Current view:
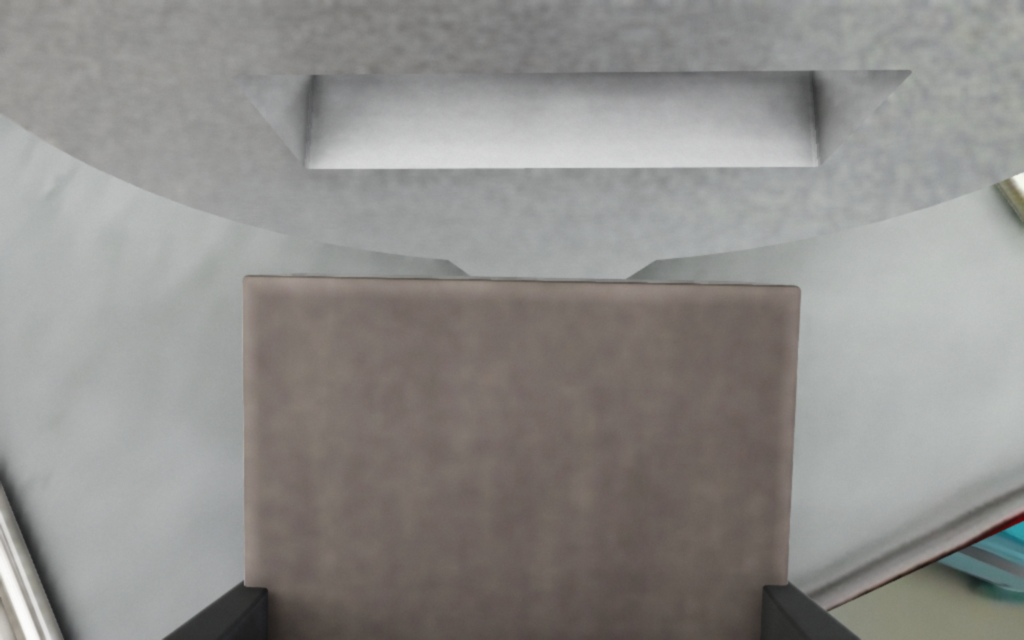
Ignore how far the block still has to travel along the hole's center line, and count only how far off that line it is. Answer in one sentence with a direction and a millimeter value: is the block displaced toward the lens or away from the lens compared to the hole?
It is displaced 17.7 mm away from the lens.
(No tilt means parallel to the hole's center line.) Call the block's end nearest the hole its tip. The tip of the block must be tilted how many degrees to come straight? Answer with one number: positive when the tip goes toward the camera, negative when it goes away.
-14°
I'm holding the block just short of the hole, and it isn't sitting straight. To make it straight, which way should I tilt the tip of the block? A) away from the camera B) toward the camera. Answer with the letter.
A
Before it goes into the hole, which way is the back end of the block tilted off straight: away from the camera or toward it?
The back end is tilted 14° away from the camera.
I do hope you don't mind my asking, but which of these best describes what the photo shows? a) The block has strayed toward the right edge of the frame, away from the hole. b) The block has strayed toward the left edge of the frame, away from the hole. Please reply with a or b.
b
